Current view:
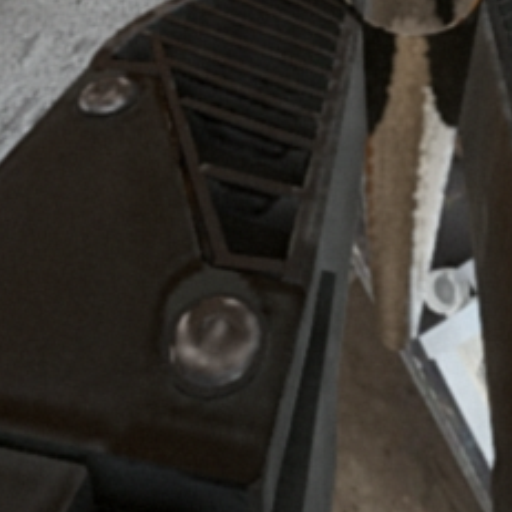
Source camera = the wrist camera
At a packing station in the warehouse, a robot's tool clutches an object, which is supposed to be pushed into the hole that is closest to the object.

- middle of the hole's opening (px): (440, 291)
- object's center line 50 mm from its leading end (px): (397, 301)
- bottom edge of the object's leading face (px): (398, 350)
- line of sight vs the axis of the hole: 9 deg
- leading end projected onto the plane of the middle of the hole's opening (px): (441, 304)
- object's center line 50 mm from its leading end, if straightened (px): (364, 341)
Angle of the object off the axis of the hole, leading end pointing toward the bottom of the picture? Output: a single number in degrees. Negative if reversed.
+13
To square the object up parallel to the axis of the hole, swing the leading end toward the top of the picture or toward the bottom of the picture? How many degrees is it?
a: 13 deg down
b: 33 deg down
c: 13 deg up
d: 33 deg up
c
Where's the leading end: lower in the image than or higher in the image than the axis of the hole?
lower
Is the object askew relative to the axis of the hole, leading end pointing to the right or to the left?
left
